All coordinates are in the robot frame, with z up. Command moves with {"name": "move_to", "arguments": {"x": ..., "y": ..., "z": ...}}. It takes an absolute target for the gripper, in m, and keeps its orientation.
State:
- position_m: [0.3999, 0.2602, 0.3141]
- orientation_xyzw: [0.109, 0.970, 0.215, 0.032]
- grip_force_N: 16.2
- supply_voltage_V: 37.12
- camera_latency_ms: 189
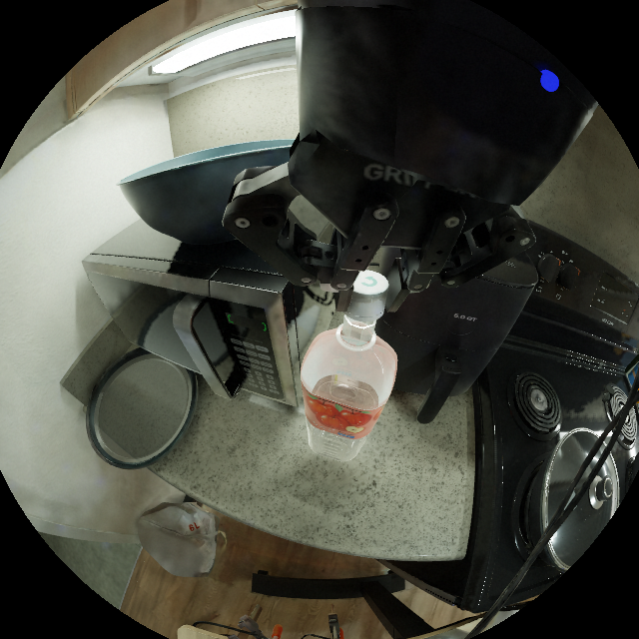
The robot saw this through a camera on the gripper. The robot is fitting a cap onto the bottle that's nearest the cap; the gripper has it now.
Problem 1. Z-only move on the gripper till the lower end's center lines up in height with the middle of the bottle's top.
{"name": "move_to", "arguments": {"x": 0.3999, "y": 0.2602, "z": 0.3049}}

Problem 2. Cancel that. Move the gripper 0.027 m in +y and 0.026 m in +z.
{"name": "move_to", "arguments": {"x": 0.3999, "y": 0.2872, "z": 0.3401}}

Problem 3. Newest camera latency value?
189 ms
